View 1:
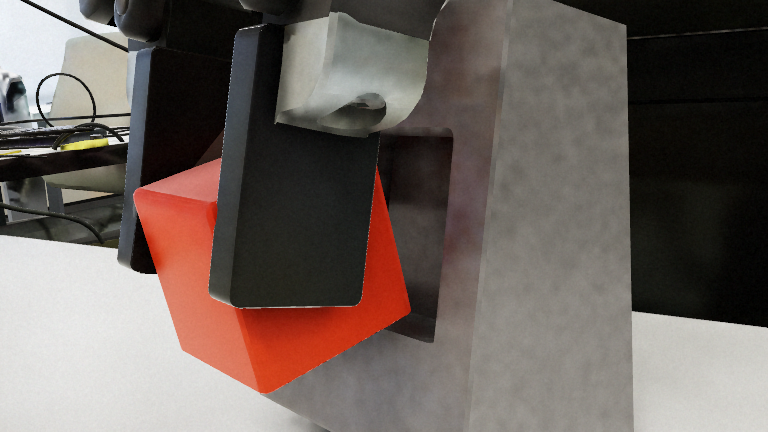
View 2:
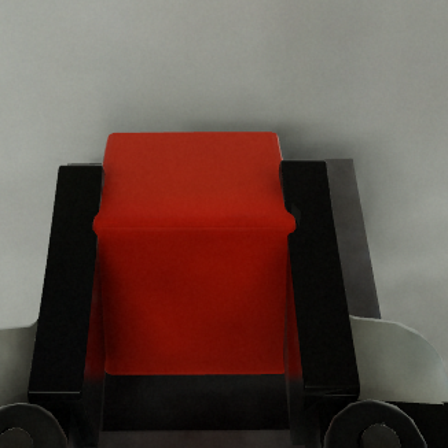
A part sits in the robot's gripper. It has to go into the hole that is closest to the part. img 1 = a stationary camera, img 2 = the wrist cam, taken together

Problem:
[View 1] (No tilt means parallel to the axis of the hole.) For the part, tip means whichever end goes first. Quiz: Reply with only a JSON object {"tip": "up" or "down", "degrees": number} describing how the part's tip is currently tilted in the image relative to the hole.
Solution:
{"tip": "up", "degrees": 23.2}
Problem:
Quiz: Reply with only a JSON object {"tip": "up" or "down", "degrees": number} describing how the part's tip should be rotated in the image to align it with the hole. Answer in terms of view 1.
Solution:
{"tip": "down", "degrees": 23.2}
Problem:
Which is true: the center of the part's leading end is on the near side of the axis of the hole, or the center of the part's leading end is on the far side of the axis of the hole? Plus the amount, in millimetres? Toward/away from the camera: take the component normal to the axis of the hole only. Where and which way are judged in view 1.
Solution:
0 mm
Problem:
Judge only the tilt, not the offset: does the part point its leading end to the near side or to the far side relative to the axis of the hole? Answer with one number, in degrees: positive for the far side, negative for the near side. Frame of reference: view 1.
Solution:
-2.5
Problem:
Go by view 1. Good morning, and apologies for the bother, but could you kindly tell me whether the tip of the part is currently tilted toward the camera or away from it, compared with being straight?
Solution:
Toward
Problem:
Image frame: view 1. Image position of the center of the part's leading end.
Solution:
(341, 219)
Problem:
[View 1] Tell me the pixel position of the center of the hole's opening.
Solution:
(375, 225)
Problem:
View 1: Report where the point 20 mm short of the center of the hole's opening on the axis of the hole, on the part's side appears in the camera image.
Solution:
(279, 220)
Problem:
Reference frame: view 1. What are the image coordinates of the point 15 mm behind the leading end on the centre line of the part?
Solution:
(269, 252)
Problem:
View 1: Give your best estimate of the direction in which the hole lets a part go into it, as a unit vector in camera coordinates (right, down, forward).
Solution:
[0.77, 0.05, 0.63]
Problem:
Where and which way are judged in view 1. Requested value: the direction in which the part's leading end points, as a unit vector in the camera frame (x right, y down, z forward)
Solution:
[0.76, -0.35, 0.55]
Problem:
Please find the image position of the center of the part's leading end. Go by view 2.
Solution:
(195, 317)
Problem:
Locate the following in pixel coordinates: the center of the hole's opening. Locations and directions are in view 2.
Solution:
(194, 332)
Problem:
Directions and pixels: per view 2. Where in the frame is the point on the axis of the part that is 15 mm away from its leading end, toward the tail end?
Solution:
(194, 246)
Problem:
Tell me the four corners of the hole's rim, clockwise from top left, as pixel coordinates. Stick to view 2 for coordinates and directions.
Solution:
(101, 250), (285, 247), (303, 429), (88, 431)
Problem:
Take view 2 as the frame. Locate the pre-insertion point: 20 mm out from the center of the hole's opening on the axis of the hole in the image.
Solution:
(191, 278)
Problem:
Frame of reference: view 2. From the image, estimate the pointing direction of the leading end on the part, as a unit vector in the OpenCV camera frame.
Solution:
[0.02, 0.90, 0.43]
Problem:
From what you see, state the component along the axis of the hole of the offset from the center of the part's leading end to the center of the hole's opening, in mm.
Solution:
7 mm
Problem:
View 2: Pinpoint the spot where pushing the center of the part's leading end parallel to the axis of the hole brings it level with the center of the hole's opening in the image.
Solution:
(195, 335)
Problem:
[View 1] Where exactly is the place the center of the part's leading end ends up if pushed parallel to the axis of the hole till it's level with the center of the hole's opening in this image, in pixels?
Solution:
(374, 221)
